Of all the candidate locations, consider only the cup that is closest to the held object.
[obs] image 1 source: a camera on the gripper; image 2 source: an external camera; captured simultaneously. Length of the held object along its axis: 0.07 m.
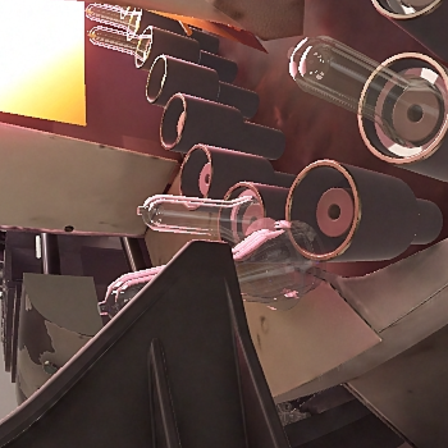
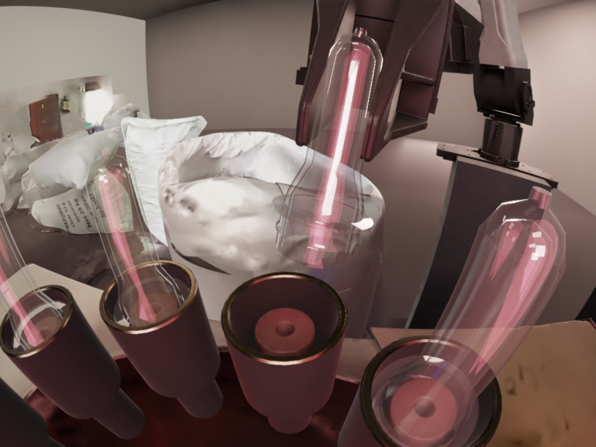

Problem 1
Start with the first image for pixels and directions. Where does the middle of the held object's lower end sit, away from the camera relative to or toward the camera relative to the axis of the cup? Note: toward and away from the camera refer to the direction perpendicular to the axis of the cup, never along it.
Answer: Toward
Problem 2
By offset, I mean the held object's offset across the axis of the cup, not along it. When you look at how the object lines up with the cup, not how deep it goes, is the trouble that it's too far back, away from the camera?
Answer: No
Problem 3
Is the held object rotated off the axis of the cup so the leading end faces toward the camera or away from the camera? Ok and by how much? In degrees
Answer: 1° toward
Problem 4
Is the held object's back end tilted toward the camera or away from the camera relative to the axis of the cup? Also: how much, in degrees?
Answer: 1° away
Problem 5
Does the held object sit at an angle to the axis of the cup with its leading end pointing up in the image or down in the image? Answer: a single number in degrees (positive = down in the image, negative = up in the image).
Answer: -14
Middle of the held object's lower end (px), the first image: [300, 256]
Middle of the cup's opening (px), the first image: [319, 210]
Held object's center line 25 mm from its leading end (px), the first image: [241, 273]
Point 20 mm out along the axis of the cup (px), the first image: [280, 205]
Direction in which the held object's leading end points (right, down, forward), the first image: [0.87, -0.11, 0.49]
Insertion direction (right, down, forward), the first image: [0.86, 0.13, 0.49]
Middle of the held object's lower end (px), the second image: [314, 249]
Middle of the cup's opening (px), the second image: [283, 309]
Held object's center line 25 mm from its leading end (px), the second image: [332, 173]
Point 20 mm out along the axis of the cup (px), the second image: [281, 256]
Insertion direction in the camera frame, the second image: [0.00, 0.88, 0.47]
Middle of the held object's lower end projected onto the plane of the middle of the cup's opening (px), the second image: [312, 279]
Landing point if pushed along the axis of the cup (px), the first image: [324, 256]
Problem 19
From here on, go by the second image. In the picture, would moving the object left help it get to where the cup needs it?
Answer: Yes
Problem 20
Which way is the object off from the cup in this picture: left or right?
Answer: right
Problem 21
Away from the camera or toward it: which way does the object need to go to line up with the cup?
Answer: toward
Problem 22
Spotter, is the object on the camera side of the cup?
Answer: No
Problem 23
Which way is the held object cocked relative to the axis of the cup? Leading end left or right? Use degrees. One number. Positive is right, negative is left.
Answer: -11
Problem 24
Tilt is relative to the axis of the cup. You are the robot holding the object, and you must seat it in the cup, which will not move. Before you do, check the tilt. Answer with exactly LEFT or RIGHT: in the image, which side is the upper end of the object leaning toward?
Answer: RIGHT
